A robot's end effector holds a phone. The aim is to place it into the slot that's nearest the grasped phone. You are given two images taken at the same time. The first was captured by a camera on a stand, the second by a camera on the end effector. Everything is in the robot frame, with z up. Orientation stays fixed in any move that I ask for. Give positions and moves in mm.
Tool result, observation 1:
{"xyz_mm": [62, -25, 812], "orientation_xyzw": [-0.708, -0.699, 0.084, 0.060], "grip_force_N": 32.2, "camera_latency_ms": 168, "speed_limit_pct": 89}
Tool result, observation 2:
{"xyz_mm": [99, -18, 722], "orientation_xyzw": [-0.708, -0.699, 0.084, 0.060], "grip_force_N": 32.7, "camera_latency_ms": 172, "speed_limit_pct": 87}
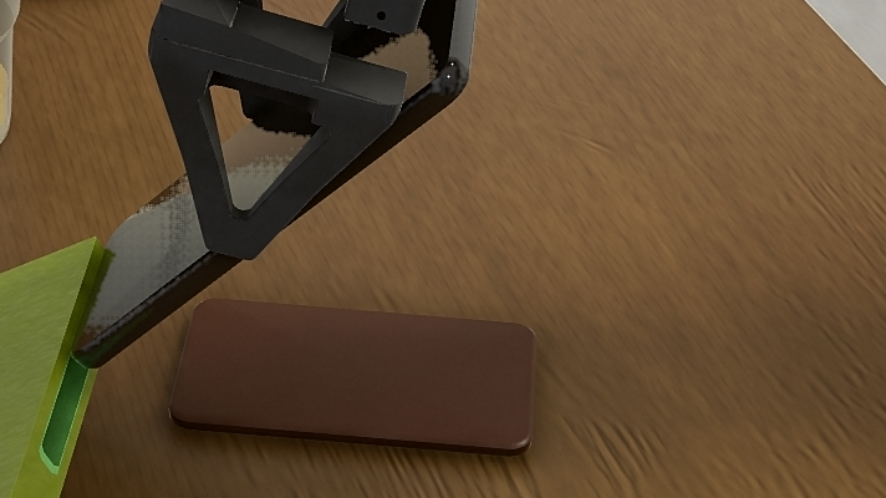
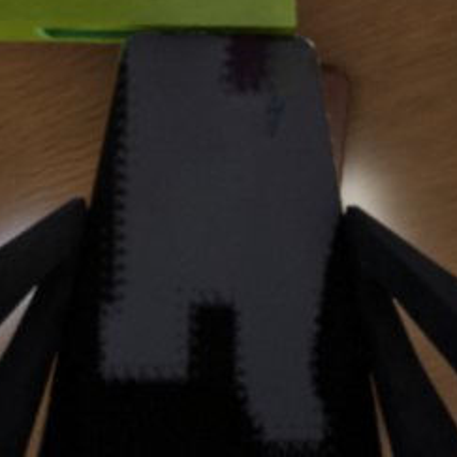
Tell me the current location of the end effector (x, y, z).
[99, -18, 722]
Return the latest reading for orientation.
[-0.708, -0.699, 0.084, 0.060]
